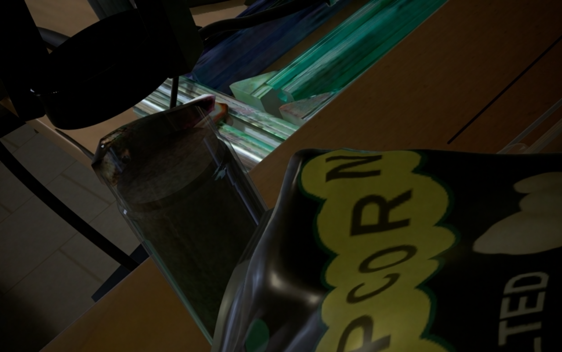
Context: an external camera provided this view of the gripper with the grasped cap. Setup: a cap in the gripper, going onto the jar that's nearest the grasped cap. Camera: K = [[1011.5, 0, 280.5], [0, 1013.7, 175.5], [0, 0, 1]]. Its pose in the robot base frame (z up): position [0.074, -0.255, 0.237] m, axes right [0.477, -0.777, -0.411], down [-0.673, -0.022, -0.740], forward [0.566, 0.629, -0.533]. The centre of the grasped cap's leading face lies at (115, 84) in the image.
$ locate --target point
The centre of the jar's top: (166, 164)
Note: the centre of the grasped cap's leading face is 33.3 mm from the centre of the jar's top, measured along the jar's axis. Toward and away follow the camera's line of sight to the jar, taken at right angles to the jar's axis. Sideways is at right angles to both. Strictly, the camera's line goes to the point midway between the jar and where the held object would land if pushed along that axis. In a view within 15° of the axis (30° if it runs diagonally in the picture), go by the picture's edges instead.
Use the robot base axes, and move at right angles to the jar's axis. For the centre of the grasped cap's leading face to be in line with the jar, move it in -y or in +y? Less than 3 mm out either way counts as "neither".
neither
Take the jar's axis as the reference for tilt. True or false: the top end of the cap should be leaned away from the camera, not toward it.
False
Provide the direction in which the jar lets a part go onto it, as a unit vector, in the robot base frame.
[0.00, 0.00, -1.00]
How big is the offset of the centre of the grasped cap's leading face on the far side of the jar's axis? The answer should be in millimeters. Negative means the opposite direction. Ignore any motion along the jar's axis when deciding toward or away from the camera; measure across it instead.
-1.9
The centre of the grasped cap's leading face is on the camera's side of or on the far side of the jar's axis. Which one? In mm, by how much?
camera's side, 1.9 mm
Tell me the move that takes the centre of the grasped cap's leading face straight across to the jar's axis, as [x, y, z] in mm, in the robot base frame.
[1.3, 1.4, 0.0]
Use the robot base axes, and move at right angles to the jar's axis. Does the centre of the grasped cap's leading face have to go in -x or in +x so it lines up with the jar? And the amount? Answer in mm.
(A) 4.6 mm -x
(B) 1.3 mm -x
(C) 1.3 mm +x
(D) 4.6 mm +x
C
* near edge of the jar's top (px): (182, 188)
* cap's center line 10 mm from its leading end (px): (98, 57)
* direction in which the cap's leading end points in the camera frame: [0.42, 0.76, 0.50]
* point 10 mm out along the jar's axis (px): (152, 140)
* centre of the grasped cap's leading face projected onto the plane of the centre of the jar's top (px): (167, 166)
